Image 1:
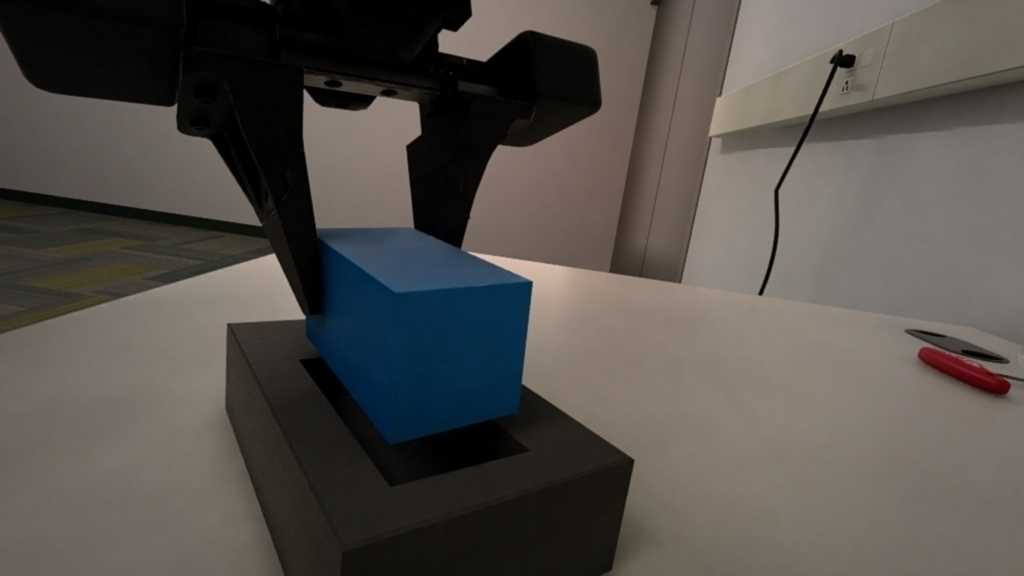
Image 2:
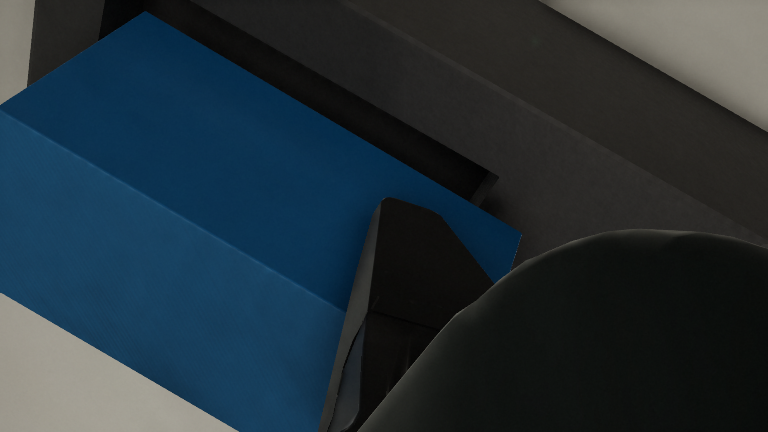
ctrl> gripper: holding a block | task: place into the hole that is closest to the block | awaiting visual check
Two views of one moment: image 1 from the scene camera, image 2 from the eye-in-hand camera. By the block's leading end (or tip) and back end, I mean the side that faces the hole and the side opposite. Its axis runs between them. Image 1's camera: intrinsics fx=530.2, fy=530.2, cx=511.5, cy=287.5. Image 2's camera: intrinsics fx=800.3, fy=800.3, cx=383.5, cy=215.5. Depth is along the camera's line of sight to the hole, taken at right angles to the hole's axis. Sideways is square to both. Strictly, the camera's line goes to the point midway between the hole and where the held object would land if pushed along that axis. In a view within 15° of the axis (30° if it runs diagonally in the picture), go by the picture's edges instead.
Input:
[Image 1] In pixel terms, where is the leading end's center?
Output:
(400, 369)

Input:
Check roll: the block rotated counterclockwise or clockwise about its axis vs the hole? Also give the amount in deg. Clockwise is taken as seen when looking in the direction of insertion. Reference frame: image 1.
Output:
Clockwise, 0.5 deg

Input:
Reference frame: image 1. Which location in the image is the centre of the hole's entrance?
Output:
(400, 399)

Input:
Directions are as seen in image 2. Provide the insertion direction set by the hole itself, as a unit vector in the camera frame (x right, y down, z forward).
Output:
[0.32, -0.60, 0.74]

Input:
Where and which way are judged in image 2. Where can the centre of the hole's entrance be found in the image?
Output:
(275, 145)

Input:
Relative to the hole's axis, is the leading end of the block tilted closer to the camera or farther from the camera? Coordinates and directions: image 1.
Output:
Farther

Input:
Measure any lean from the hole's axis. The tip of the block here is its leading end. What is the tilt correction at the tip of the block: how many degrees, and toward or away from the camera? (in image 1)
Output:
2.2° toward the camera

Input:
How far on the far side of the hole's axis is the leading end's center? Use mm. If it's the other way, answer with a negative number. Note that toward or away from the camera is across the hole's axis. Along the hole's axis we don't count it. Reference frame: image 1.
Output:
+9.7

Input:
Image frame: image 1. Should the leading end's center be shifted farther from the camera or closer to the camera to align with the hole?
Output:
Closer

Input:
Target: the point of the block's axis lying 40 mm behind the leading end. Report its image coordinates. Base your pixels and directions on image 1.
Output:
(405, 251)

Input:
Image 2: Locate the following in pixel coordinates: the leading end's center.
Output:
(298, 195)

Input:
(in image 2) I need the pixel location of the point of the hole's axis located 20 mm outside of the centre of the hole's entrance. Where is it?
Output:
(229, 203)

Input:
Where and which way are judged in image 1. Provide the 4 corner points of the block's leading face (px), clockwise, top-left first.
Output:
(305, 335), (406, 323), (519, 412), (389, 446)

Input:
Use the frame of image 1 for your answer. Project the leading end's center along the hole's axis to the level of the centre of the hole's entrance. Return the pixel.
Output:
(398, 386)

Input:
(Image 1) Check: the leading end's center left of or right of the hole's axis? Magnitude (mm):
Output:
Left, 1.2 mm

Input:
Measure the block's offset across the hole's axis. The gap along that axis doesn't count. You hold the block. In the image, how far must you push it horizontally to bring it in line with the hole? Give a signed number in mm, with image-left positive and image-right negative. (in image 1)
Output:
-1.2 mm

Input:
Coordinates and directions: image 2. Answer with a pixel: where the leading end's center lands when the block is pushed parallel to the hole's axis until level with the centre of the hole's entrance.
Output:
(310, 178)

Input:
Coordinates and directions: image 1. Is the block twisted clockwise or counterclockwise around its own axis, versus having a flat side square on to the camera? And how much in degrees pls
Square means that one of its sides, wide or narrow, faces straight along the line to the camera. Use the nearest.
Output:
Counterclockwise, 24.2 deg

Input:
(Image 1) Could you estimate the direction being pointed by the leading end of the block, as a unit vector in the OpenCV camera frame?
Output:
[-0.10, 0.96, 0.27]

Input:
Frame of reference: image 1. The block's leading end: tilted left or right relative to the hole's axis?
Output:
Right

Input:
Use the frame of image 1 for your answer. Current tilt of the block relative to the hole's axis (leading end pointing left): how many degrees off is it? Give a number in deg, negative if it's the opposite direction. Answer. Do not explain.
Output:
-2.7

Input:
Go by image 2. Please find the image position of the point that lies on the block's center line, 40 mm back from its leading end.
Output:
(199, 328)

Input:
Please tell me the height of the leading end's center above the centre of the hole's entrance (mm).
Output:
6.0 mm

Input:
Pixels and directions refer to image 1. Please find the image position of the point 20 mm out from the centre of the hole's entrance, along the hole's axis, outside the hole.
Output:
(406, 340)
